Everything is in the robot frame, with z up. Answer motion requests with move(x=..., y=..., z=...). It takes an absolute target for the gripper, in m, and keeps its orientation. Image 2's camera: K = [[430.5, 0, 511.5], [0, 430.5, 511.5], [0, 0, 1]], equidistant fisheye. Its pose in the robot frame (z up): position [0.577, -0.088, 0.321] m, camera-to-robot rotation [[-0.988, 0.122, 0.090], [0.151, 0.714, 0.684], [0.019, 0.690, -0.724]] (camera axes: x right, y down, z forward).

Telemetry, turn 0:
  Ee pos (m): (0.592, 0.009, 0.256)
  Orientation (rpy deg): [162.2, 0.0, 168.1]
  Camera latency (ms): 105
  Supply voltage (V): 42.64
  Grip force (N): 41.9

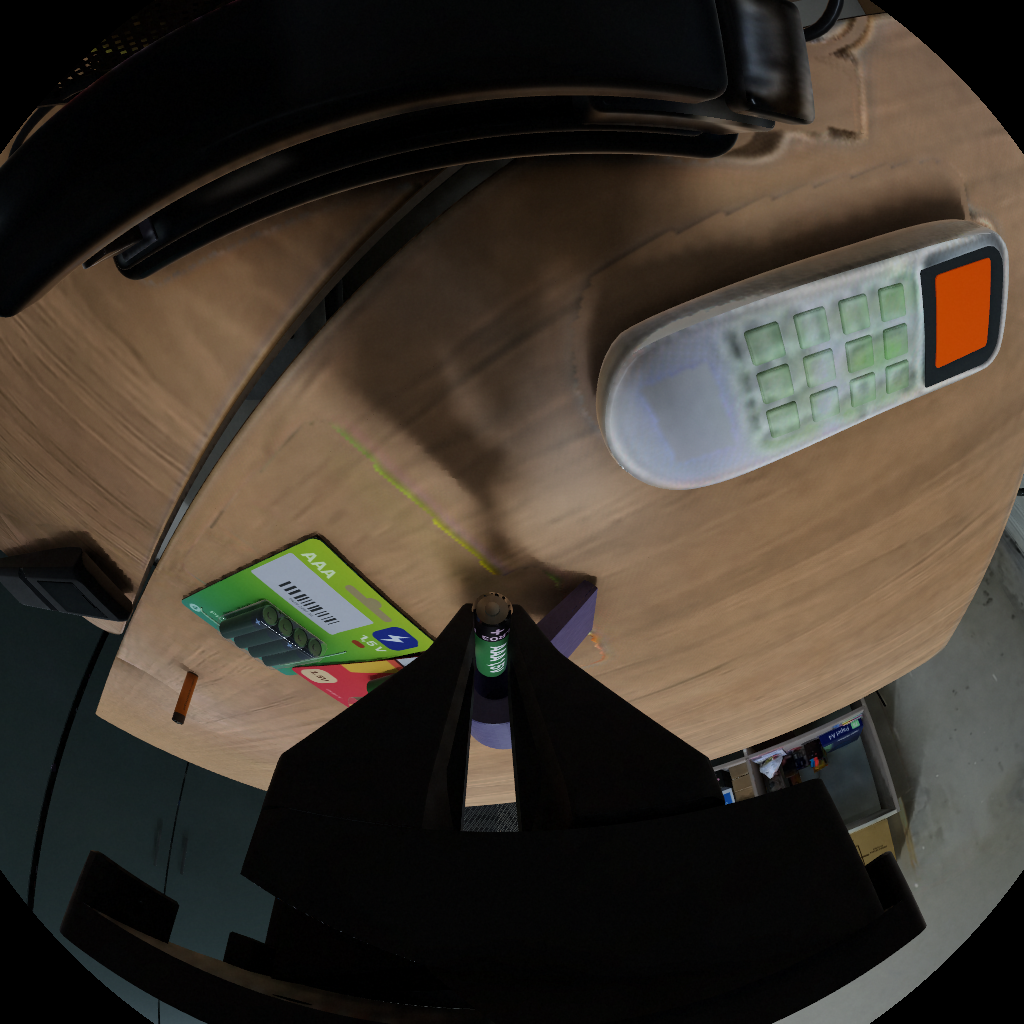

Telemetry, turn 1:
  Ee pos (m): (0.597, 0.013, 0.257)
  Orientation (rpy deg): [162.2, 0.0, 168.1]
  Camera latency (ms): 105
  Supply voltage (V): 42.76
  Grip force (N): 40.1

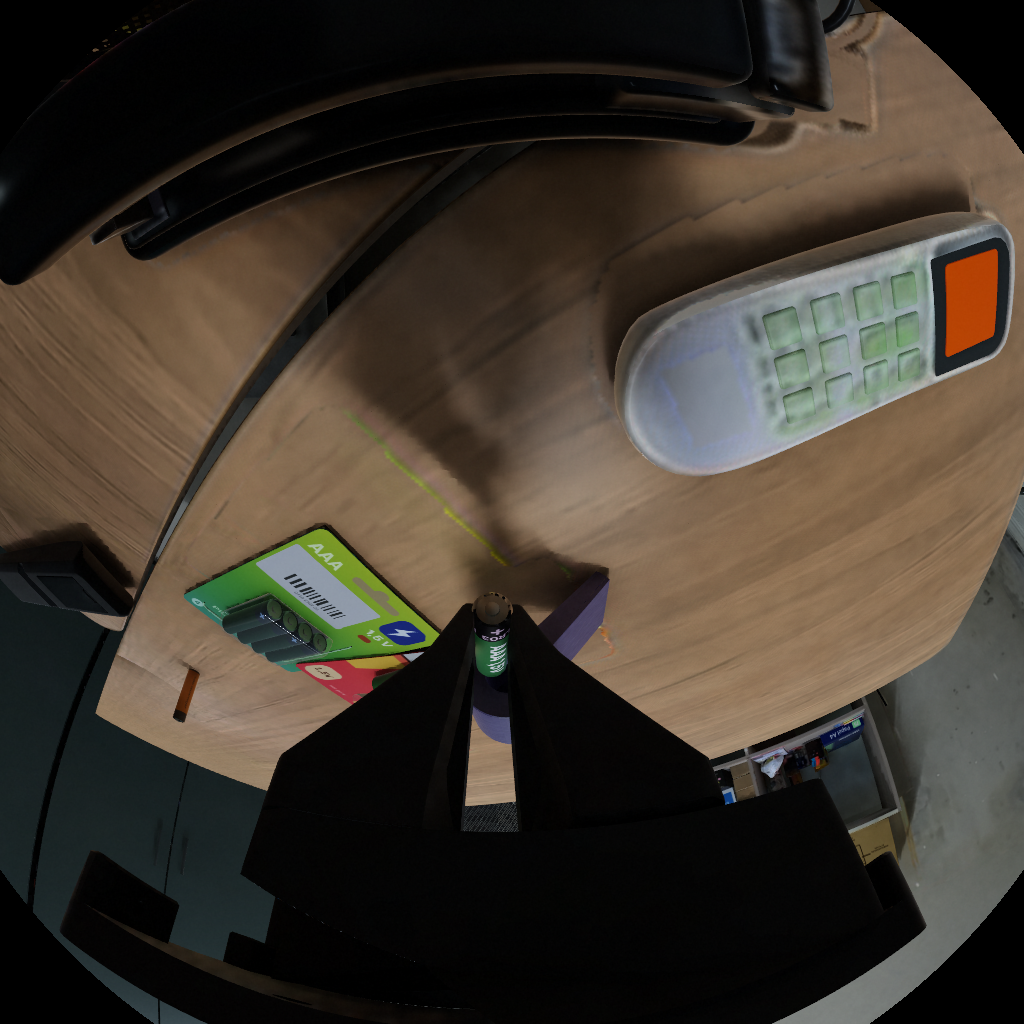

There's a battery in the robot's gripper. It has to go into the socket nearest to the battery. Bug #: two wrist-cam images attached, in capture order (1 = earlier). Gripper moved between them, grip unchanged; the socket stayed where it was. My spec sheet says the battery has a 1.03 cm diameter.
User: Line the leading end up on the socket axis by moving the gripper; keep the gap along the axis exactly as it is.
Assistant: move(x=0.592, y=0.013, z=0.259)
